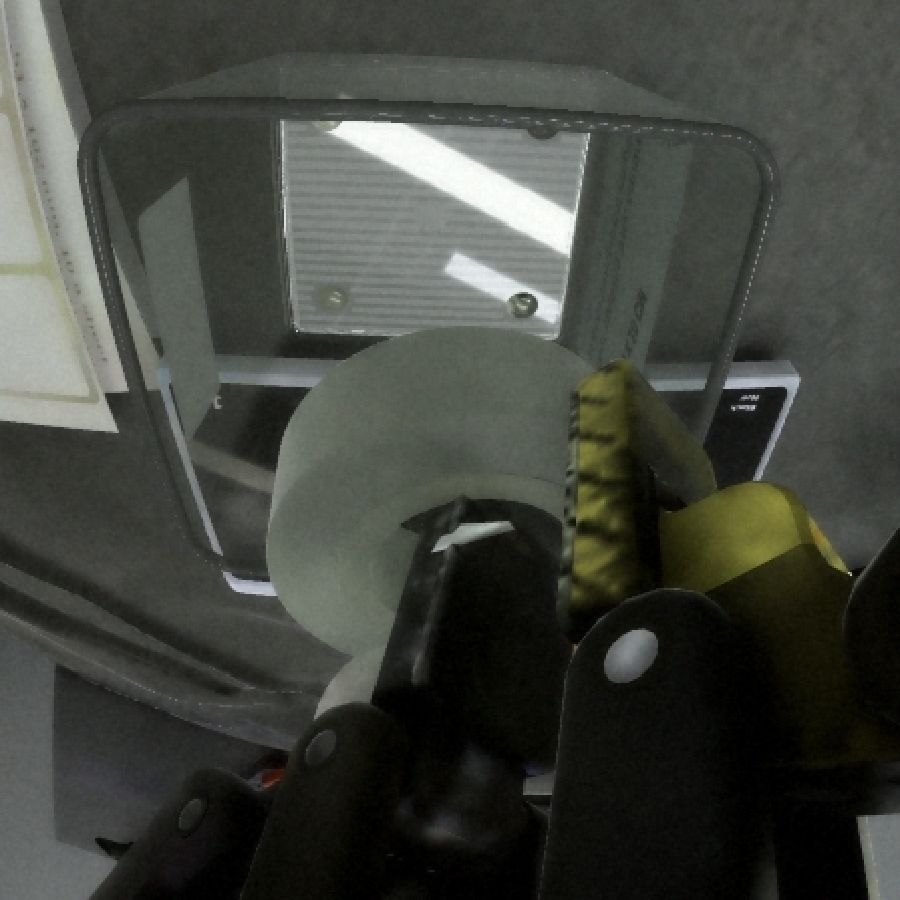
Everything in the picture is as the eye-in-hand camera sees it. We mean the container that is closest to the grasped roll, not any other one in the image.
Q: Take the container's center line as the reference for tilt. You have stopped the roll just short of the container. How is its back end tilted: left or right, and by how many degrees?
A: Right, 5°
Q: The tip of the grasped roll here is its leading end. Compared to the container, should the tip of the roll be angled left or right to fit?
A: Right.
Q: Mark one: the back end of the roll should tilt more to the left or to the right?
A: left
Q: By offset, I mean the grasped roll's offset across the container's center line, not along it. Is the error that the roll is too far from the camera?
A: Yes
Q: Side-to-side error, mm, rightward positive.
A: 6 mm
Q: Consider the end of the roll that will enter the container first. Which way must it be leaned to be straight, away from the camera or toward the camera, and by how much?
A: Toward the camera, 5°
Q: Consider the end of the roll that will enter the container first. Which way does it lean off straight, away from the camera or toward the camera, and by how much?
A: Away from the camera, 5°
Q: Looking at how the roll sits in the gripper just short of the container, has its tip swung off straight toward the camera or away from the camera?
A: Its tip has swung 5° away from the camera.
